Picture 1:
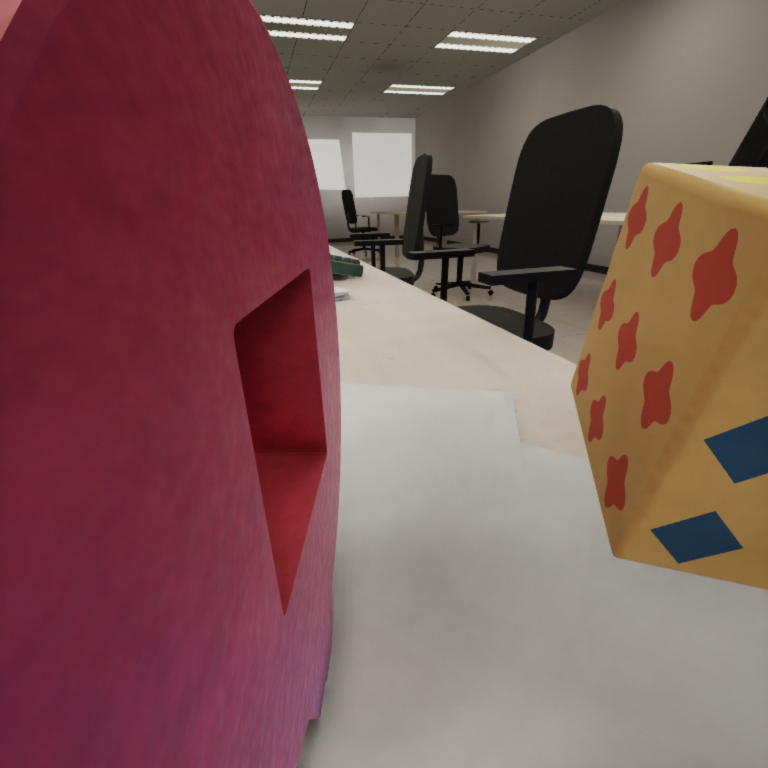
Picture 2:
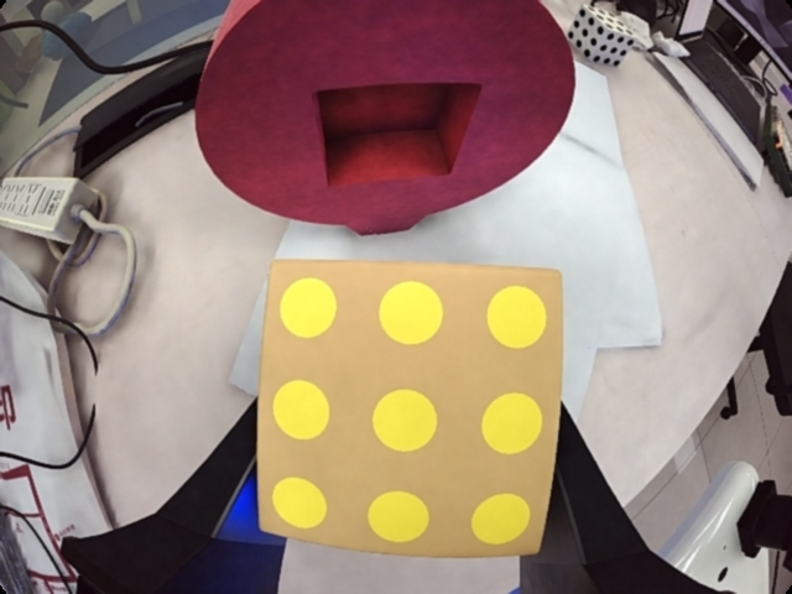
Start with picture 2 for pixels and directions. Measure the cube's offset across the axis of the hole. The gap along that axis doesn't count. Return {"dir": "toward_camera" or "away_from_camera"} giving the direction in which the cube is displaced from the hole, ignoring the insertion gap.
{"dir": "toward_camera"}
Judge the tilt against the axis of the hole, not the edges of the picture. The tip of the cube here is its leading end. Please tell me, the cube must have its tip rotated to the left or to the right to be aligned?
To the left.
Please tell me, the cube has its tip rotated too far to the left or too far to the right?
Too far to the right.
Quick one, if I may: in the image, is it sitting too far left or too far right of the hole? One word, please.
left
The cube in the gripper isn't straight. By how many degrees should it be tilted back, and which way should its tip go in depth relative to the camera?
2°, tip away from the camera
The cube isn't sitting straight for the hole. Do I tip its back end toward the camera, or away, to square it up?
Toward
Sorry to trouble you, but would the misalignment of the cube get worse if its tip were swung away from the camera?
No
